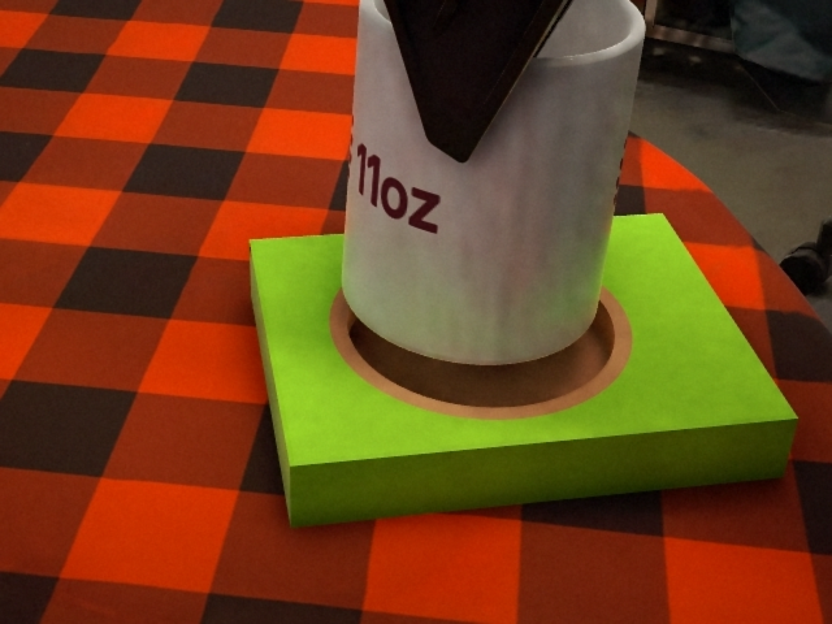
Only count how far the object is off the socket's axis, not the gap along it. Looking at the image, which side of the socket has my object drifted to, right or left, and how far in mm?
Left, 4.5 mm
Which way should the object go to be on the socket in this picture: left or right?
right
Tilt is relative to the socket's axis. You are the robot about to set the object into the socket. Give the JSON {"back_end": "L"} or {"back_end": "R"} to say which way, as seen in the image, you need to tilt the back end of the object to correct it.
{"back_end": "L"}
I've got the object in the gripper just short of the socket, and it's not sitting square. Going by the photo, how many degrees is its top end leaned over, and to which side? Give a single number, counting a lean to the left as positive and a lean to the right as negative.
-2°
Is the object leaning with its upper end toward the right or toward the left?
Its upper end is leaning toward the right.
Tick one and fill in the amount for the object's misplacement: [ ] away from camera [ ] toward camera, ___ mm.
Away from camera, 11.7 mm
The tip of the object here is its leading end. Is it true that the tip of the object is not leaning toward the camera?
No
